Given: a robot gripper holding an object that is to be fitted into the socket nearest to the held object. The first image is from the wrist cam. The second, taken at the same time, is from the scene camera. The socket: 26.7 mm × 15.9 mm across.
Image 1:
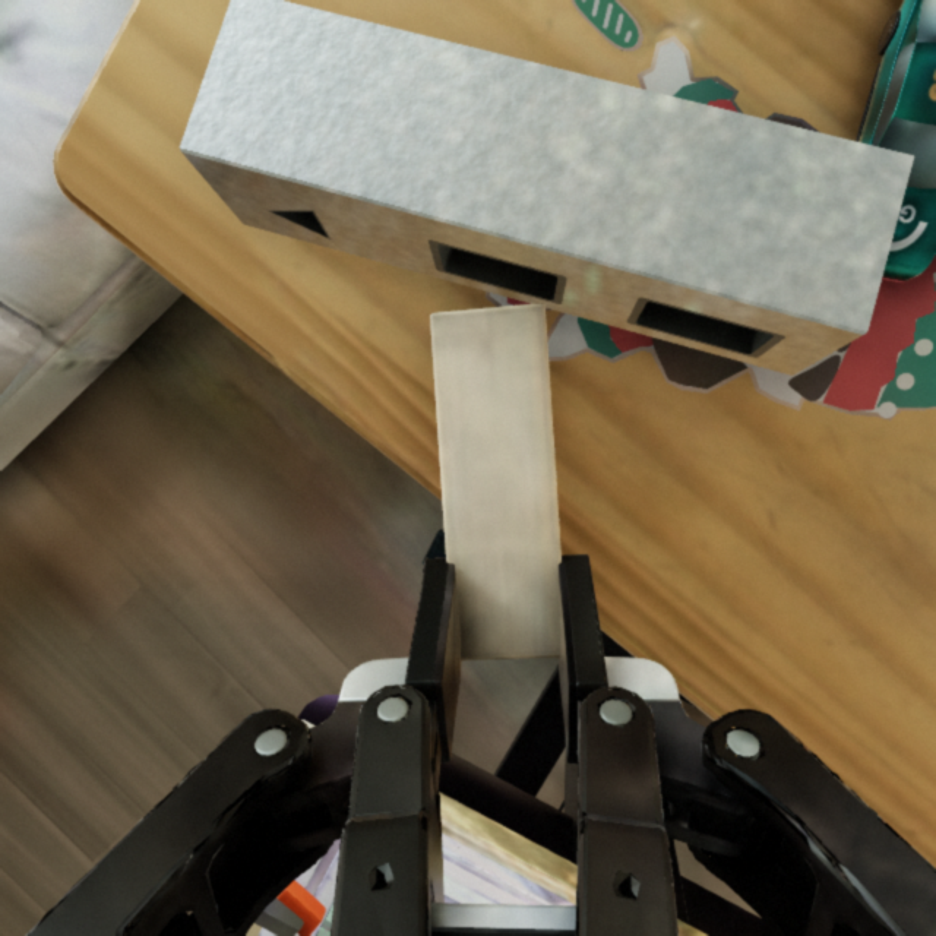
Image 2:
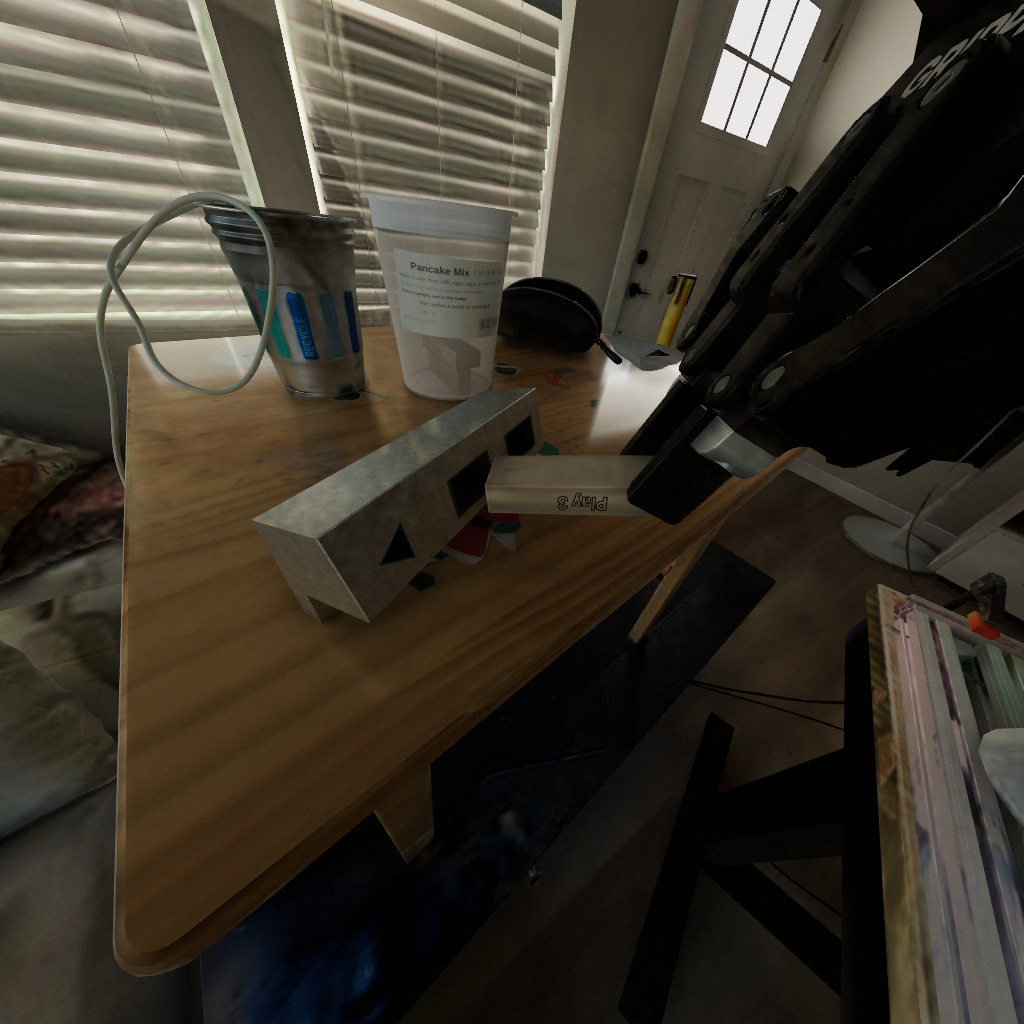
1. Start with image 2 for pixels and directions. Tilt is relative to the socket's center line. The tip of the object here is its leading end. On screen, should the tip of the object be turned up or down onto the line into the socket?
up

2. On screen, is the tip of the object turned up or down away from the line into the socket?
down

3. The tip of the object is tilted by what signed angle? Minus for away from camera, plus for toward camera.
+21°

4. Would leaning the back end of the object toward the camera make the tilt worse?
No

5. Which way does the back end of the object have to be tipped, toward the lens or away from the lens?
Toward the lens
